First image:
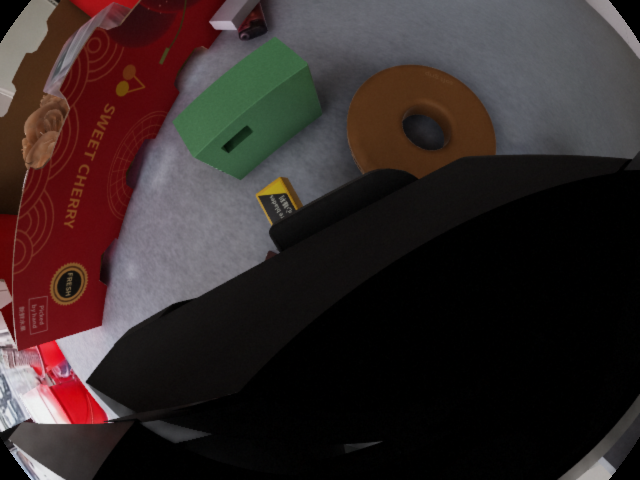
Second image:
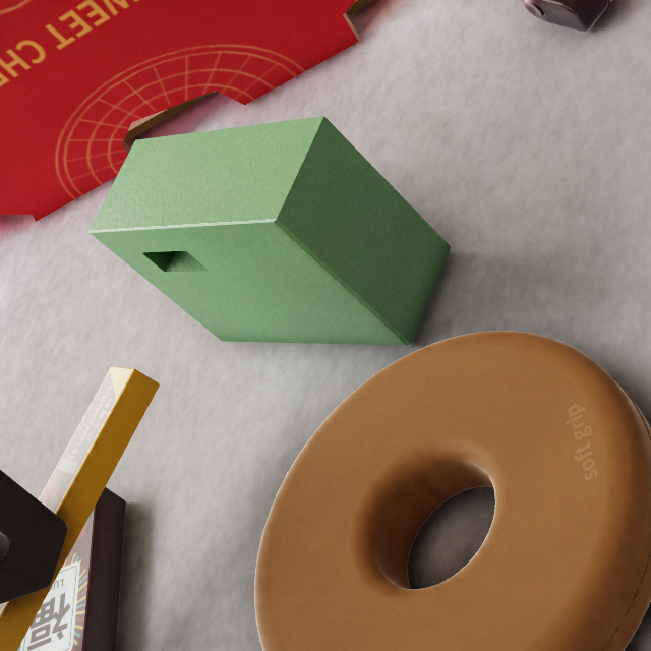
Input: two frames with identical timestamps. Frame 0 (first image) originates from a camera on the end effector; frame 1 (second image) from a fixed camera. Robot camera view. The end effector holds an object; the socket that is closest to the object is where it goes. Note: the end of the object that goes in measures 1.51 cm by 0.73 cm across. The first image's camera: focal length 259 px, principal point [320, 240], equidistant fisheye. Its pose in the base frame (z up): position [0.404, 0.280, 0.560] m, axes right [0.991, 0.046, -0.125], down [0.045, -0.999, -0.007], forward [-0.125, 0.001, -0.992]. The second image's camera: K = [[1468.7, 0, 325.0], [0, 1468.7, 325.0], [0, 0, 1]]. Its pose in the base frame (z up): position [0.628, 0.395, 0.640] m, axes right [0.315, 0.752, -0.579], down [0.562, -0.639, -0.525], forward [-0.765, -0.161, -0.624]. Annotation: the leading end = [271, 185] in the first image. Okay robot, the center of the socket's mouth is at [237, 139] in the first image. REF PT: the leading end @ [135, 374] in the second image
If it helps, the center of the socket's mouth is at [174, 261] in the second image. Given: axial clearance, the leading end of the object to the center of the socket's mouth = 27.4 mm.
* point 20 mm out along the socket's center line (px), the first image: [259, 169]
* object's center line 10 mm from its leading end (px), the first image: [281, 204]
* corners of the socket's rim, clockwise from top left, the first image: [220, 148], [247, 124], [253, 131], [228, 153]
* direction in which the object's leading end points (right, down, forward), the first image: [-0.48, -0.87, 0.01]
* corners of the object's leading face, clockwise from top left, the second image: [110, 365], [135, 368], [161, 383], [136, 380]
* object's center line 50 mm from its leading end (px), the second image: [27, 574]
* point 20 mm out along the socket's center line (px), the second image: [138, 335]
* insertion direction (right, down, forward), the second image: [0.37, -0.85, 0.37]
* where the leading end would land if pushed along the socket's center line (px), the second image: [185, 272]
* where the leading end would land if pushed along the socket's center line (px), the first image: [239, 144]
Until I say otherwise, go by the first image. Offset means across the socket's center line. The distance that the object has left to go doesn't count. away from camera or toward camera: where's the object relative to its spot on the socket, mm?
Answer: away from camera, 5 mm
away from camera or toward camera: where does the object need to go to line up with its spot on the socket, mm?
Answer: toward camera, 5 mm
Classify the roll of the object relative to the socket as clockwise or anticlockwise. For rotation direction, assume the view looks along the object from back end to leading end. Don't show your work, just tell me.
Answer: anticlockwise
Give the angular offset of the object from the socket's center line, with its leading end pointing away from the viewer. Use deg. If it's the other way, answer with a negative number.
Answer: -4
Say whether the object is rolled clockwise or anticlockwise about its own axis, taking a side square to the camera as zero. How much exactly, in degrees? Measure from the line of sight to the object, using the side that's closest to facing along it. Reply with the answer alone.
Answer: anticlockwise, 25°
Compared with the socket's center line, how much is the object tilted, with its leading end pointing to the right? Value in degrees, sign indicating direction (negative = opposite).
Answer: 8
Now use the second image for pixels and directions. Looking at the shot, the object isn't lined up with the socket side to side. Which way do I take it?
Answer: Left
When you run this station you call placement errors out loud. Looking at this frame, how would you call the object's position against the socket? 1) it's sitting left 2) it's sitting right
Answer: 2
